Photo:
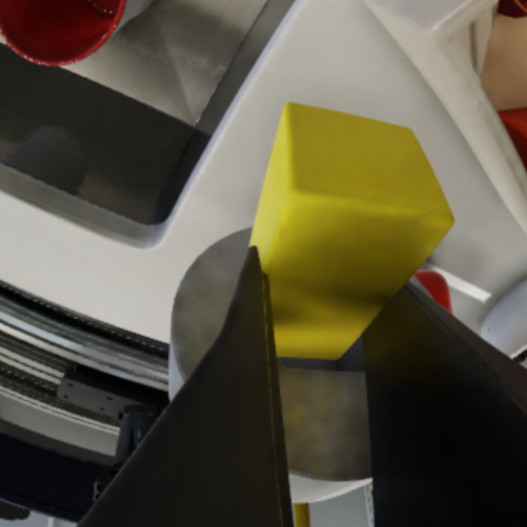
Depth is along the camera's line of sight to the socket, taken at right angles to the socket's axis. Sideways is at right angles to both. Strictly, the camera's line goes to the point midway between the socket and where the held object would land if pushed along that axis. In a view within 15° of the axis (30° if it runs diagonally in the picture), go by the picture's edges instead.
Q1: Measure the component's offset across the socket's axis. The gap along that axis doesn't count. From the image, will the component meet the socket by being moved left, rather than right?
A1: No
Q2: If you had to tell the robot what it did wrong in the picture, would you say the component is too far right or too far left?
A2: I'd say it's too far left.
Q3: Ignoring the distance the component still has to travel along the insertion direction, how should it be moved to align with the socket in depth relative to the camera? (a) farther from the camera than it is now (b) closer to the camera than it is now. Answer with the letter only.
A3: a
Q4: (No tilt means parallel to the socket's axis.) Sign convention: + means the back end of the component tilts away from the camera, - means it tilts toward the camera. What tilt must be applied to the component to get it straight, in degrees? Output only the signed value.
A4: +8
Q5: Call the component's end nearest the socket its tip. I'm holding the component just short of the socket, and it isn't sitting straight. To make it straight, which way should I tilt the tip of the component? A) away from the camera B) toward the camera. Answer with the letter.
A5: B
